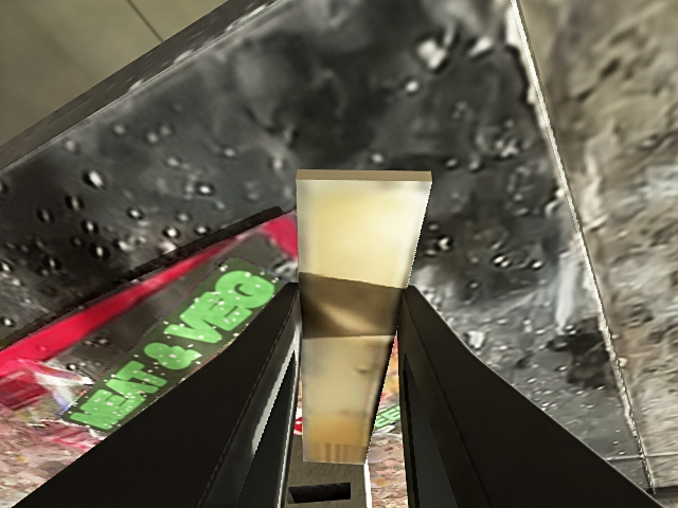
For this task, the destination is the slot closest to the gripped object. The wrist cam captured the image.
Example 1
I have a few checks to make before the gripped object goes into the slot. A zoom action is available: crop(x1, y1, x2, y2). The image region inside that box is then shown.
crop(230, 288, 450, 508)
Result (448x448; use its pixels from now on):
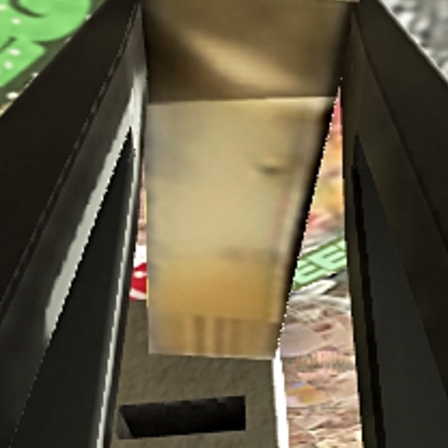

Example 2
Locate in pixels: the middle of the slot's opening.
(181, 417)

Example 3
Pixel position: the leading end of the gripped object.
(212, 349)

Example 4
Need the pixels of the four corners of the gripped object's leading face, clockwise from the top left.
(150, 336), (275, 343), (275, 362), (148, 355)

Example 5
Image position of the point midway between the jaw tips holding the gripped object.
(245, 34)

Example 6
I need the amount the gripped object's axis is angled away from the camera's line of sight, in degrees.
19.8

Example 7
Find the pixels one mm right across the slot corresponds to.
5.2

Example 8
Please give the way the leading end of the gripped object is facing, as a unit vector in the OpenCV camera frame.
[-0.04, 0.66, 0.75]

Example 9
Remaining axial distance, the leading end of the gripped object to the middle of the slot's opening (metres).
0.0339 m

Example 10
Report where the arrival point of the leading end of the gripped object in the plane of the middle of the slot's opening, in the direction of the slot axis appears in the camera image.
(232, 423)

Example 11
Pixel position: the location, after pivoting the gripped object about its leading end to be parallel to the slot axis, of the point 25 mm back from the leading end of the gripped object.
(193, 282)

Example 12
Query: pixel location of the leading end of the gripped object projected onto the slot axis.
(154, 344)

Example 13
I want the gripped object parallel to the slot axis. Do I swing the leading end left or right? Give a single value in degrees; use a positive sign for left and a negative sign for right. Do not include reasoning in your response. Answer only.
-6.8

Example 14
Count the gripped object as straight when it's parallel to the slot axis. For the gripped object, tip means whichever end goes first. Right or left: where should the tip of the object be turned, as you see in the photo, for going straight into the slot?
right

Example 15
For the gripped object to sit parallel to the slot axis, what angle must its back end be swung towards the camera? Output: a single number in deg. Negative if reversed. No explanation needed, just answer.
-6.2

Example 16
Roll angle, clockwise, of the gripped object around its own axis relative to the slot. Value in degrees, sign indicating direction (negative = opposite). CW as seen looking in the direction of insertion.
+4.7

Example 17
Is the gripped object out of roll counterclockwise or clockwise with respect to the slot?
clockwise

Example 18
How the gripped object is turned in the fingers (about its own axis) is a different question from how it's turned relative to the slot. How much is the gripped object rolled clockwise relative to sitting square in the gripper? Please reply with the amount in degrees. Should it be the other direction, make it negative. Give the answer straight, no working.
+0.7

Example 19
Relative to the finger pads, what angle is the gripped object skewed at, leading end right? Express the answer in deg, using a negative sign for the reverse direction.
-2.3

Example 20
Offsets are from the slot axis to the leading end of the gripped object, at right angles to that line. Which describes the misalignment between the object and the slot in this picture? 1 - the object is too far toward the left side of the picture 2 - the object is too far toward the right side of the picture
2

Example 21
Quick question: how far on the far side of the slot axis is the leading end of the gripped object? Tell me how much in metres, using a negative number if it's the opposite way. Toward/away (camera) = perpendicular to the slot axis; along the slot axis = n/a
-0.0046

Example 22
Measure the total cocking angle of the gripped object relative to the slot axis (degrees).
9.2

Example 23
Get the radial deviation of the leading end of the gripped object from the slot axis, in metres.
0.0102
